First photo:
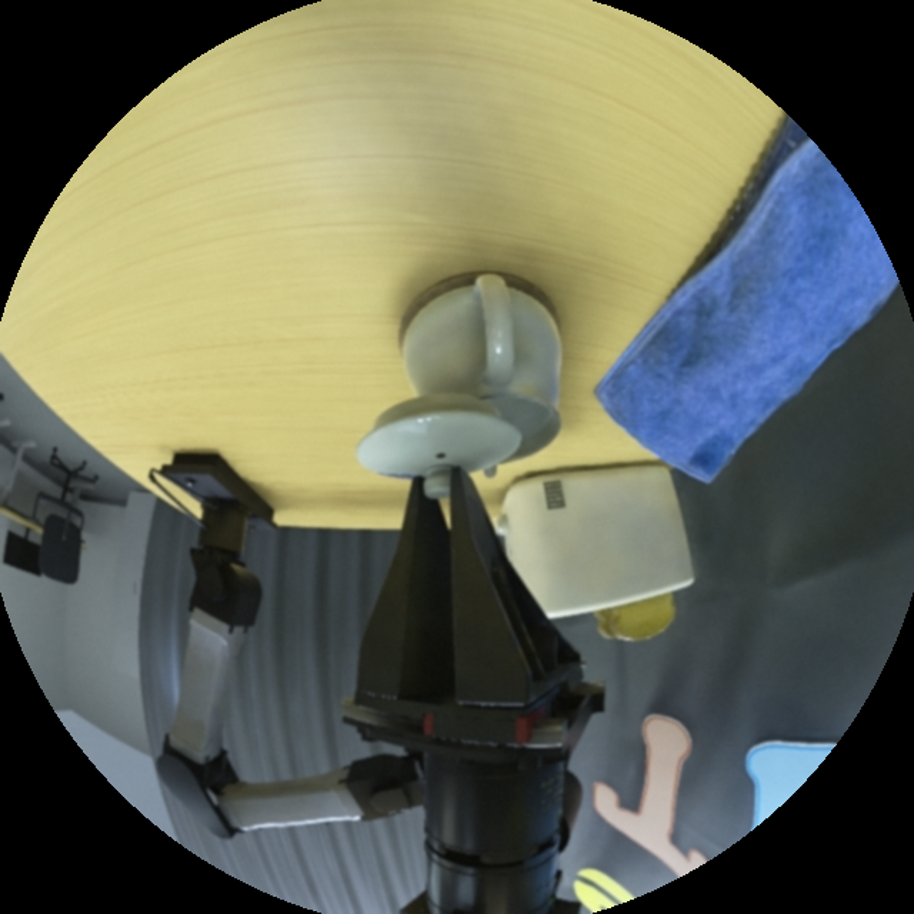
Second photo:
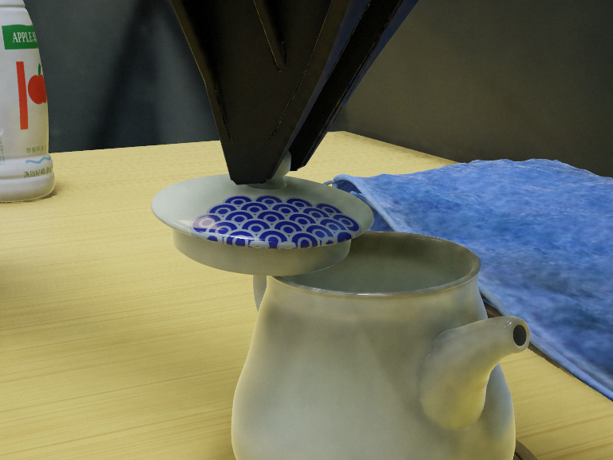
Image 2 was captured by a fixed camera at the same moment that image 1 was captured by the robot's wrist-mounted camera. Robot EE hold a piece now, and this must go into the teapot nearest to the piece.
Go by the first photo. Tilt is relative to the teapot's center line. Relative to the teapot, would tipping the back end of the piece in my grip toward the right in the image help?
No

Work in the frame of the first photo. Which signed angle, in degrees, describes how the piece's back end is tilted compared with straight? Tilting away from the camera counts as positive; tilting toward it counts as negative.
+7°

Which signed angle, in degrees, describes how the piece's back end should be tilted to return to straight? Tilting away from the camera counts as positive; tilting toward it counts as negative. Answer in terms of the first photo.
-7°

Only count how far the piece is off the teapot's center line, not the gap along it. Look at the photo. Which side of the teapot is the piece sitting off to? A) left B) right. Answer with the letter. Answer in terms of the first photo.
A

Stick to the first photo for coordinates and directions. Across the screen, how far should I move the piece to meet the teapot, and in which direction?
24 mm to the right

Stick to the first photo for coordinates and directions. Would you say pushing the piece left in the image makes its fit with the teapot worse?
Yes

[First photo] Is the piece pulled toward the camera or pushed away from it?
pulled

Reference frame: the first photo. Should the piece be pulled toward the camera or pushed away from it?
pushed

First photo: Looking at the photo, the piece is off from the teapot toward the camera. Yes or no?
Yes
